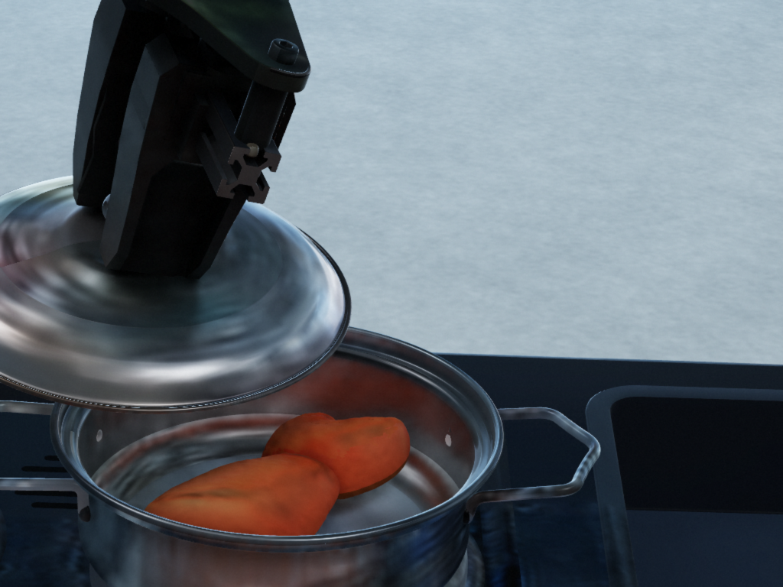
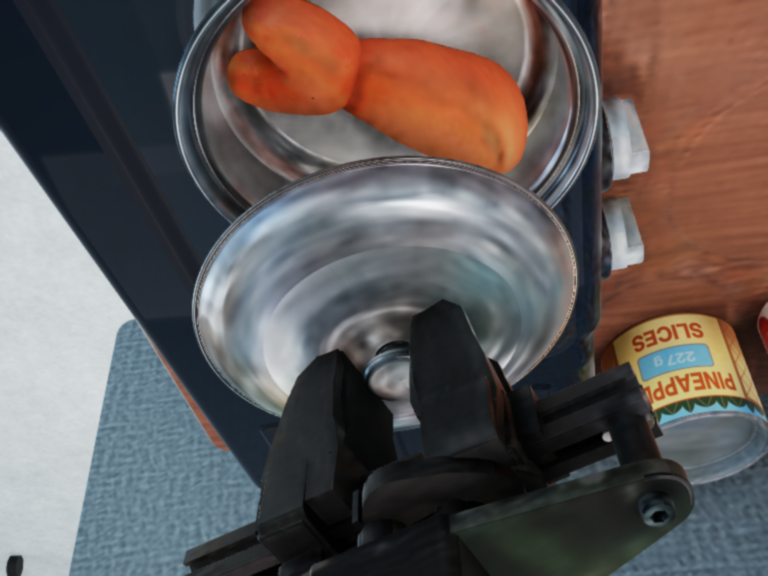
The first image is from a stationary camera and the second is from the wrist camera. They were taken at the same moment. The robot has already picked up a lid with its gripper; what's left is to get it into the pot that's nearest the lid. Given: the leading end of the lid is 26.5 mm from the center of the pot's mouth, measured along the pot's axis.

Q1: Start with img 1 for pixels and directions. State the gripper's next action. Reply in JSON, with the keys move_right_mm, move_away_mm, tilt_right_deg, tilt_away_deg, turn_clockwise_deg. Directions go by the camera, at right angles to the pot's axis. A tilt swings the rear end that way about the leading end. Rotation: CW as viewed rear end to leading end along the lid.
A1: {"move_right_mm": 31.4, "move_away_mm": -9.7, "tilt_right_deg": -4, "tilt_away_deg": 6, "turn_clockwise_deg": 0}
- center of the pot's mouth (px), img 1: x=278, y=420
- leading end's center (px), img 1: x=137, y=294
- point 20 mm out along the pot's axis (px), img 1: x=280, y=341
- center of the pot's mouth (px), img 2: x=387, y=136
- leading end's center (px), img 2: x=388, y=308
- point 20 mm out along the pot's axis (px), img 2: x=391, y=194
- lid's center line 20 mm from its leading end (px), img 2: x=398, y=370
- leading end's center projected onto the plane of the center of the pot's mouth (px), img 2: x=383, y=231
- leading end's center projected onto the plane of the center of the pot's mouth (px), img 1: x=138, y=399

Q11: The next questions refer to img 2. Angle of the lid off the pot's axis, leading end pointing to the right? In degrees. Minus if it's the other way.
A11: -5

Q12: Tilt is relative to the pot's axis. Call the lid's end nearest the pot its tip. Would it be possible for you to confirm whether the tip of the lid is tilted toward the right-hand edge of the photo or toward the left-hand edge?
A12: It is tilted toward the left-hand edge.

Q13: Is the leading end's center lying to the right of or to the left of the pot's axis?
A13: left

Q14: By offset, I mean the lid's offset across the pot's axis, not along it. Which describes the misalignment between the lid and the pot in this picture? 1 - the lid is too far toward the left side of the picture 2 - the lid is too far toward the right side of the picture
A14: 1
